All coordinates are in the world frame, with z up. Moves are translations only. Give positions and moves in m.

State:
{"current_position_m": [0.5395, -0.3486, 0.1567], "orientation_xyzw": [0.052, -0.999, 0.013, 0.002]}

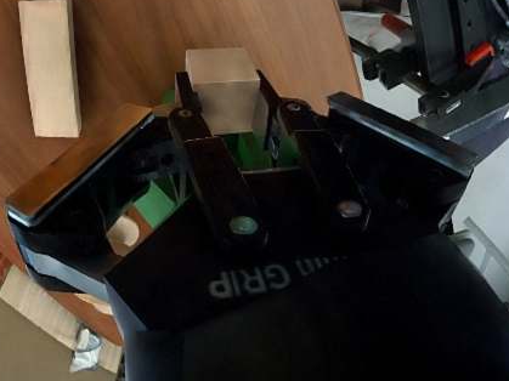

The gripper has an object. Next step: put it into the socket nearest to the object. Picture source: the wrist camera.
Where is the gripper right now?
[0.5395, -0.3486, 0.1567]

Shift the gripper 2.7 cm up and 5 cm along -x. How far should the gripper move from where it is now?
[-0.0500, 0.0000, 0.0270]
